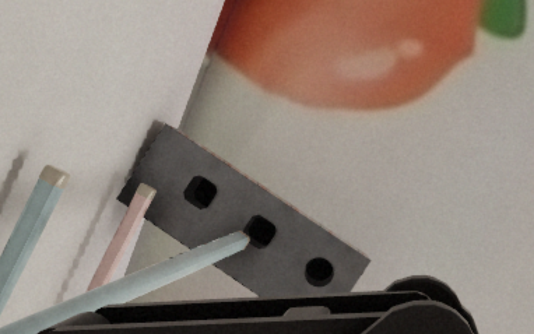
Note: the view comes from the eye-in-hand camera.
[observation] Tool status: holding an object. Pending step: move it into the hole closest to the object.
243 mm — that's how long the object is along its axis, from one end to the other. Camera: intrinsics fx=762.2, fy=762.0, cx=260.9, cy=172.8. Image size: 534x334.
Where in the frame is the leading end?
(240, 240)
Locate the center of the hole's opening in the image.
(259, 232)
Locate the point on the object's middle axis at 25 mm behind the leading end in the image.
(226, 246)
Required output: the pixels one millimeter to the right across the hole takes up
2.3
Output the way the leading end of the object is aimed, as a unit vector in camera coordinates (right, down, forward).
[0.19, -0.01, 0.98]
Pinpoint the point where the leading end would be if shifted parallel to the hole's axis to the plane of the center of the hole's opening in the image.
(242, 239)
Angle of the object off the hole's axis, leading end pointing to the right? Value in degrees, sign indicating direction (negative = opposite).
6
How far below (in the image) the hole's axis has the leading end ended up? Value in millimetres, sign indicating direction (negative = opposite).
3.1
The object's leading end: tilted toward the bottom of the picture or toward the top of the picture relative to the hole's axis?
up
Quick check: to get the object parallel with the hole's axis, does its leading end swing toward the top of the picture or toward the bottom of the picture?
down
